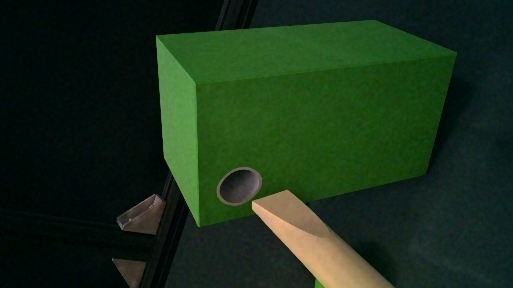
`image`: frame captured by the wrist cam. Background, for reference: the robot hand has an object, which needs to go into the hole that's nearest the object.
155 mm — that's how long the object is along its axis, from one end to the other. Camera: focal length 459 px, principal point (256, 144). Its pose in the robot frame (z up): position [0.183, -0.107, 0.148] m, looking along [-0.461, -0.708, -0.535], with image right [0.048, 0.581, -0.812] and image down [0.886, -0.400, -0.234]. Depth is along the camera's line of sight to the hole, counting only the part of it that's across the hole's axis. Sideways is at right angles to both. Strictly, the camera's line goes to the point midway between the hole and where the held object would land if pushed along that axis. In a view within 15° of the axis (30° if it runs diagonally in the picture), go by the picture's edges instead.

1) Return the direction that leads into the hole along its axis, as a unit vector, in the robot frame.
[-0.79, -0.61, 0.00]

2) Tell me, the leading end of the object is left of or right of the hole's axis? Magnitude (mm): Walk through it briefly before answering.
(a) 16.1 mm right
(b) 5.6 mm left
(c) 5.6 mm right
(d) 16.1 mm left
Leading end at (269, 198), hole at (239, 186)
Gap along the axis ≈ 13.3 mm
Pushed straight in, it lands at (253, 177)
Its miss has a component of 16.4 px right
Scale that way ≈ 2.95 px/mm
Offset = 16.4 / 2.95 = 5.6 mm
Final answer: c

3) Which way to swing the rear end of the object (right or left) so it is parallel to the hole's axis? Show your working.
Leading end at (269, 198)
30 mm back along its center line: (326, 256)
If it were straight, that would be at (316, 260)
The difference has a component of 11.0 px right
At about 3.76 px/mm, that's 11.0 / 3.76 = 2.9 mm
Its rear end leans asin(2.9 / 30) = 6° that way, so its leading end points left
Final answer: Left
